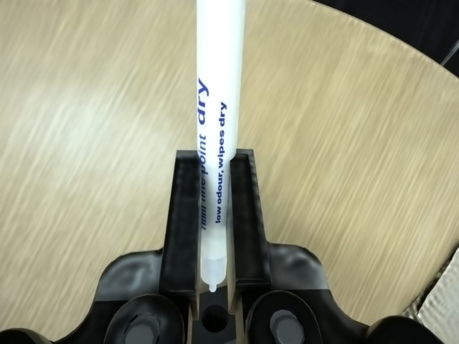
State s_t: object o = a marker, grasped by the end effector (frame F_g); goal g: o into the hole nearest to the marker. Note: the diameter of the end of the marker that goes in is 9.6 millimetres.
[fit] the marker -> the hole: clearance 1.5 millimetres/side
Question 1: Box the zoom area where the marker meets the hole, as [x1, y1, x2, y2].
[130, 204, 270, 344]
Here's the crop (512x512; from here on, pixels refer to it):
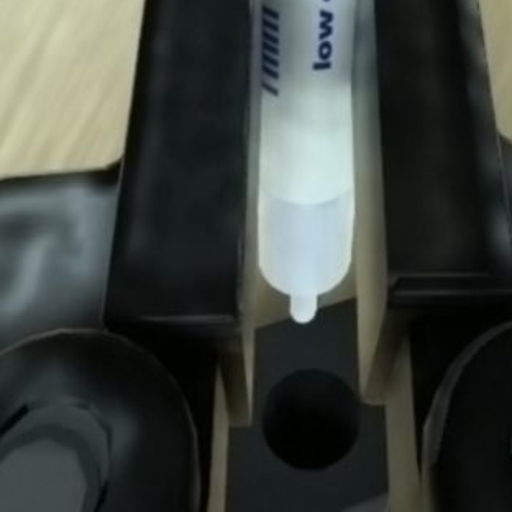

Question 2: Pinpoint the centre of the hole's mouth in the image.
[311, 417]

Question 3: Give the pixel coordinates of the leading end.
[302, 316]

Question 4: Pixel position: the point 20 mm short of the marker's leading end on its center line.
[306, 194]

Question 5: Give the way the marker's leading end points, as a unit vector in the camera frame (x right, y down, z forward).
[-0.05, 0.85, 0.52]

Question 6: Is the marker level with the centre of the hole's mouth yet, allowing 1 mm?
no

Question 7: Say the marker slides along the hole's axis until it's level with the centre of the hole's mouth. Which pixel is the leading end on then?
[296, 437]

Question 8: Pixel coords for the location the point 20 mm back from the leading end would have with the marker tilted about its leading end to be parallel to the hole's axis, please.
[308, 197]

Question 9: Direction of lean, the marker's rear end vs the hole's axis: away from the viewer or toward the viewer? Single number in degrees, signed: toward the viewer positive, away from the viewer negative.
-1

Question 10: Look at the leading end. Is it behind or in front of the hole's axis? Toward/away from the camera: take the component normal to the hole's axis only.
in front

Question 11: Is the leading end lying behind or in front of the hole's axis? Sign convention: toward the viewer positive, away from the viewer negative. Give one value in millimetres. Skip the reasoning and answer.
2.6
